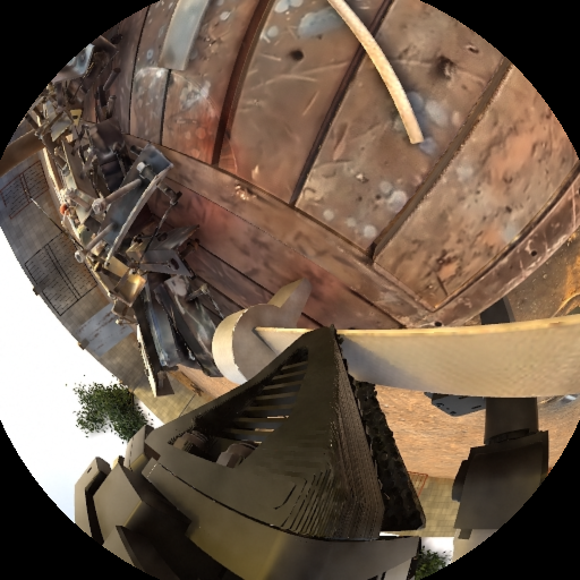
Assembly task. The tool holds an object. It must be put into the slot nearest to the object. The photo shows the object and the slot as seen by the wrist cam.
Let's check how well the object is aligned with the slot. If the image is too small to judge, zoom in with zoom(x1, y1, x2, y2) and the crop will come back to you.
zoom(190, 190, 440, 440)
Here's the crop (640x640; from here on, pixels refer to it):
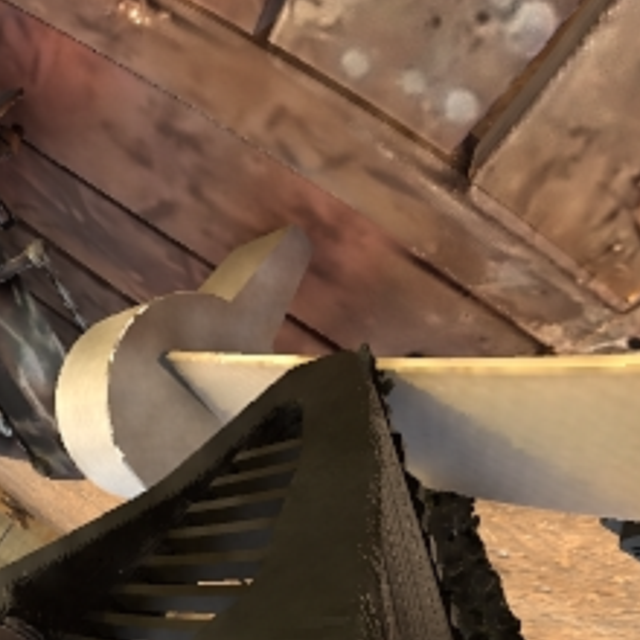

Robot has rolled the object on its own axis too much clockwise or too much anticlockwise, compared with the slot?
clockwise

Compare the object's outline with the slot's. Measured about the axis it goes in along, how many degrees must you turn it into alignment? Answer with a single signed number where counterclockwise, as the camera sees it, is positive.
+5.3 degrees

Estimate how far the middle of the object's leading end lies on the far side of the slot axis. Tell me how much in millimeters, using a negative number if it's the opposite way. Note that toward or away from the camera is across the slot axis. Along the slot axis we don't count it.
-0.5

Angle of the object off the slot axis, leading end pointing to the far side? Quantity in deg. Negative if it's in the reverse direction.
7.2

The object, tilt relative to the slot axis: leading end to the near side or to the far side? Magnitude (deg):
7.2° to the far side

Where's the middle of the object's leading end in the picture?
(207, 400)

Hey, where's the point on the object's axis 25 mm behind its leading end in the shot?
(258, 409)

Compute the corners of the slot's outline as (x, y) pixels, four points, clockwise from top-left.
(164, 348), (252, 432), (245, 444), (155, 360)

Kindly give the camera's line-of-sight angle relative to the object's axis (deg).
30.4

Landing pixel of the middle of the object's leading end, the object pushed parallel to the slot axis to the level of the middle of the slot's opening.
(205, 400)

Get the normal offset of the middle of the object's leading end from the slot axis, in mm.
0.7
